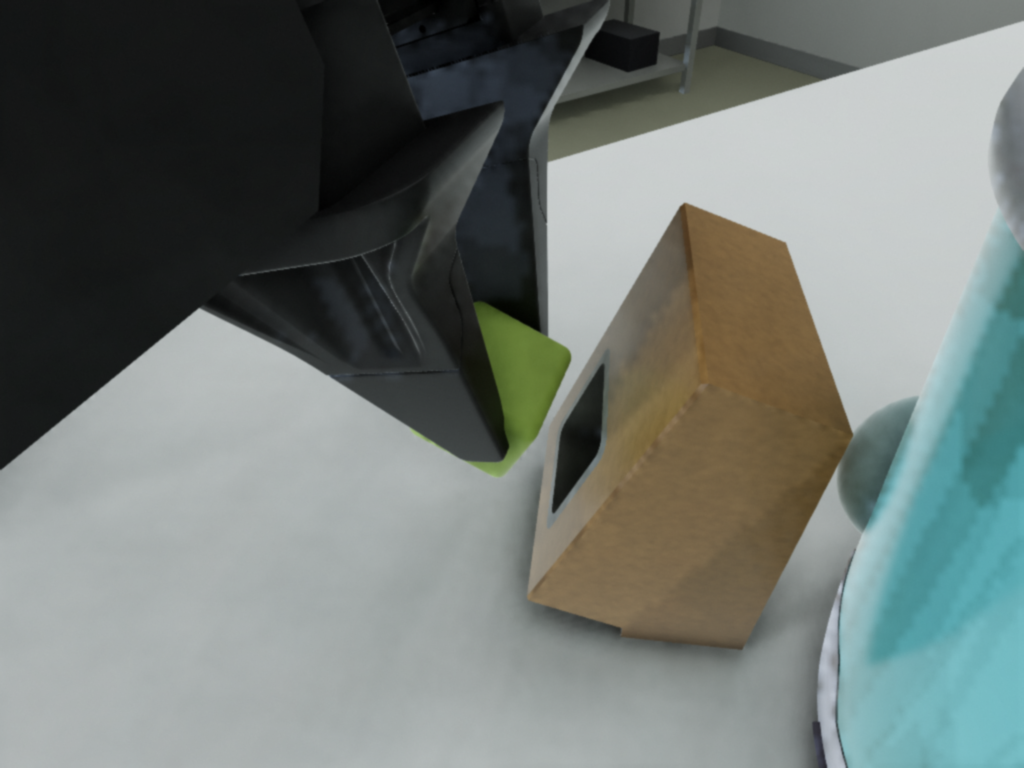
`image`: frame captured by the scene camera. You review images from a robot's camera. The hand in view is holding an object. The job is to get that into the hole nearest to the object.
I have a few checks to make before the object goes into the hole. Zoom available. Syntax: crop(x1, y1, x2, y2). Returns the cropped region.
crop(400, 260, 720, 580)
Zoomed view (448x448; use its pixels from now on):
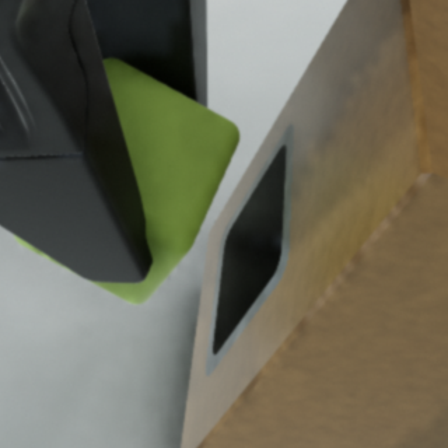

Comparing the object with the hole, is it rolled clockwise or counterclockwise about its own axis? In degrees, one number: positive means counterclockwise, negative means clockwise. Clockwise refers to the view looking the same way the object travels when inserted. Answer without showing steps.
-13

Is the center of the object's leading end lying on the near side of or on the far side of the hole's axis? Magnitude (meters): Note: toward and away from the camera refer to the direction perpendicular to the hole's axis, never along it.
far side, 0.0015 m

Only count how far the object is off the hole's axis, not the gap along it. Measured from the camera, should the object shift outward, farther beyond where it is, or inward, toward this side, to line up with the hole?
Inward

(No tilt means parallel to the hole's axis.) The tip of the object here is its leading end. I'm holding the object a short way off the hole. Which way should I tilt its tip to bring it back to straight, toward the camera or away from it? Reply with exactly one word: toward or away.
away

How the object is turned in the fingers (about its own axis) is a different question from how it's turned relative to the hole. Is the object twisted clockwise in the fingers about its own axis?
yes

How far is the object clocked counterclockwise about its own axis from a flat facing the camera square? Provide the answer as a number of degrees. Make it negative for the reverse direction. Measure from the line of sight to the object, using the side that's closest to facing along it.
32

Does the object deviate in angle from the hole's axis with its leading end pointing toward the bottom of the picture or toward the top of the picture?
down

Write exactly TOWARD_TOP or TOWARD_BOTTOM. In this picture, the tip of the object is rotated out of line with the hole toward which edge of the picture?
TOWARD_BOTTOM

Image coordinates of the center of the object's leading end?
(193,221)

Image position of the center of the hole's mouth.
(249,249)

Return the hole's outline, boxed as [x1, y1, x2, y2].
[211, 137, 287, 361]

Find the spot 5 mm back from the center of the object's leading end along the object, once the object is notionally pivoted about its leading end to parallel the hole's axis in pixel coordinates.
(165,212)

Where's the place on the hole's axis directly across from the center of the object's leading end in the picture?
(192,230)

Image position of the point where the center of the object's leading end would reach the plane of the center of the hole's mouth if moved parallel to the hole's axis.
(249,240)

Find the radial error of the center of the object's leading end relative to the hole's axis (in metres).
0.0021 m
